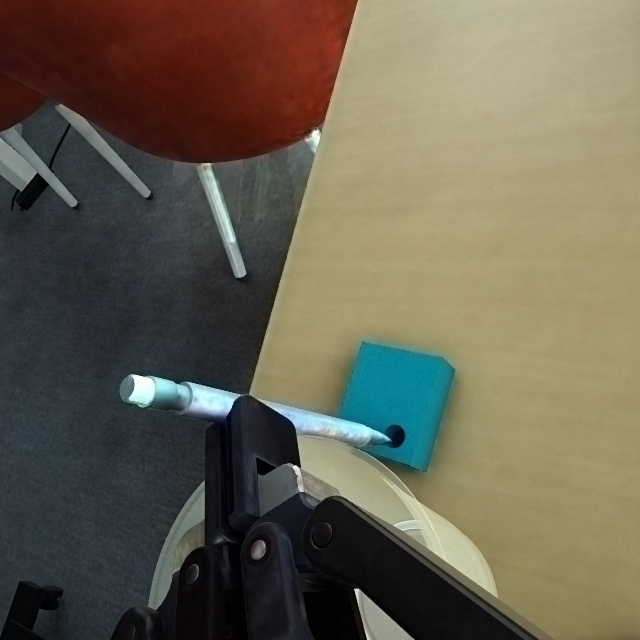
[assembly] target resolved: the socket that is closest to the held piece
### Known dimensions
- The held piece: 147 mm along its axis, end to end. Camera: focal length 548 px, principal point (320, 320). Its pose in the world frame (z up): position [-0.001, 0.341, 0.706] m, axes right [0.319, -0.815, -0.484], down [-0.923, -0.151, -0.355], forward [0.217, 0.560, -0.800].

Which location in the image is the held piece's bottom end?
(391, 441)

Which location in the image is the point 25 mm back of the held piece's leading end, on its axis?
(366, 436)

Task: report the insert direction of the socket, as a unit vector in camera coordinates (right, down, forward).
[0.48, 0.36, 0.80]

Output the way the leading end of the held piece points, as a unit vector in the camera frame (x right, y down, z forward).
[0.52, 0.28, 0.81]

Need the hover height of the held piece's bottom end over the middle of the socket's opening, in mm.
1

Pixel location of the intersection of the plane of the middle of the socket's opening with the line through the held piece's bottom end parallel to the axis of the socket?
(392, 442)

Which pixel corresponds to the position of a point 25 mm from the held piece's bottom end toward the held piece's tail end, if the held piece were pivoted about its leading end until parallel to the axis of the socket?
(368, 431)

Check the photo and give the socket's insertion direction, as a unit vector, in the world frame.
[0.00, 0.00, -1.00]

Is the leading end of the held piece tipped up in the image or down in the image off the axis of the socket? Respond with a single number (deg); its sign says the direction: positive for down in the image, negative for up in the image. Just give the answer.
-5

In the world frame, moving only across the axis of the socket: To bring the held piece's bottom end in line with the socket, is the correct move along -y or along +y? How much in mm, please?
0 mm

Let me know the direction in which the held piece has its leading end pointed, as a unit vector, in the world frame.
[0.09, -0.01, -1.00]

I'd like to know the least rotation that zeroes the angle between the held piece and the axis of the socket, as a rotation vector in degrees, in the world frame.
[0, 5, 0]

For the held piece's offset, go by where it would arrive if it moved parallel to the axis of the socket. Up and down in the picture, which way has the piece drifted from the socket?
Down

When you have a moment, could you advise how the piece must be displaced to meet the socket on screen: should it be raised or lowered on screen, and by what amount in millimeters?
Raised, 3 mm

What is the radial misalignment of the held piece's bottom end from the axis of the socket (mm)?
3
